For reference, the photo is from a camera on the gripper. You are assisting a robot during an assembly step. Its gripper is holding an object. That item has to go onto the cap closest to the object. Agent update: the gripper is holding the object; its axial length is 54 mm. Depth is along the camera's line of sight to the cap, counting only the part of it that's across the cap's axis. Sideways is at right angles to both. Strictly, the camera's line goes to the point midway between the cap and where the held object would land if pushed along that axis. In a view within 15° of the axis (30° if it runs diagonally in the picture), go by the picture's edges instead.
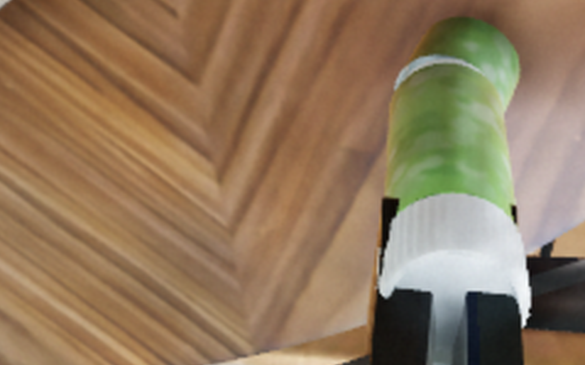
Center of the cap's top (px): x=455, y=86
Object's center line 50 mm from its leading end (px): x=449, y=291
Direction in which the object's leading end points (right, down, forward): [-0.06, -0.42, 0.90]
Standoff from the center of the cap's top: 0.4 cm
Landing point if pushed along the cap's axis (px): x=452, y=88
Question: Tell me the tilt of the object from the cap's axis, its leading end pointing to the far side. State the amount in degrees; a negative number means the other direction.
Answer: 13
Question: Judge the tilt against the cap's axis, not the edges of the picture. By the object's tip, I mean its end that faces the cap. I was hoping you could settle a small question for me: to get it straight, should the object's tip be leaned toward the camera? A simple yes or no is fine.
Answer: Yes
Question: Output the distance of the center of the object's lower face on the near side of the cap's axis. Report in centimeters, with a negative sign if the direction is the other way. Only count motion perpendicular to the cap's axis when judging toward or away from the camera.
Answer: -0.1
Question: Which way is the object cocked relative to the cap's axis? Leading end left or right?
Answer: Left
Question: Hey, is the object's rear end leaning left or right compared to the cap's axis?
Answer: Right
